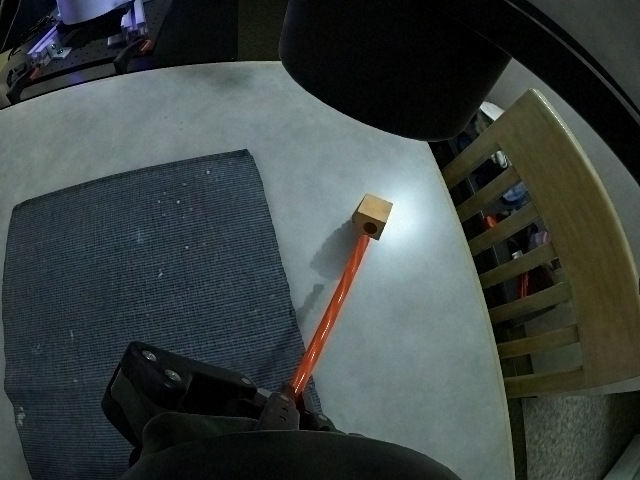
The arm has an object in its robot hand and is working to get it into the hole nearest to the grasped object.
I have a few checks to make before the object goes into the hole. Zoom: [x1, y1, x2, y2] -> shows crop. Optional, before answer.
[310, 180, 410, 280]
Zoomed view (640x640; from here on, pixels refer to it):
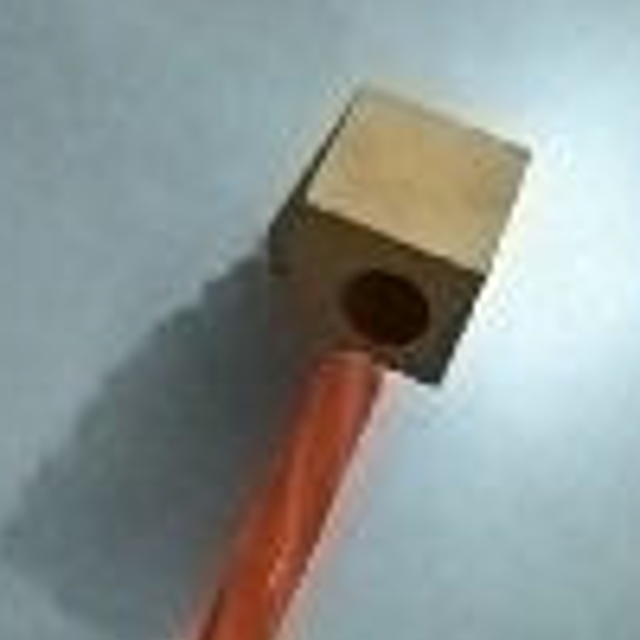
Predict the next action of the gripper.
Swing the object's back end 2.0° away from the camera, pivoting on its leading end. Shift the object 2.2 mm toward the camera. Then push it straight in.
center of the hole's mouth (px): (385,308)
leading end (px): (353,374)
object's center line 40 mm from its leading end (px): (266,573)
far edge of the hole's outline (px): (371,340)
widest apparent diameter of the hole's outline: 94 px
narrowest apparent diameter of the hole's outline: 71 px
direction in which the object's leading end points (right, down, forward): [0.37, -0.61, 0.70]
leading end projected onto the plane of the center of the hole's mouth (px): (378,317)
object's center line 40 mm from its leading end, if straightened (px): (262,579)
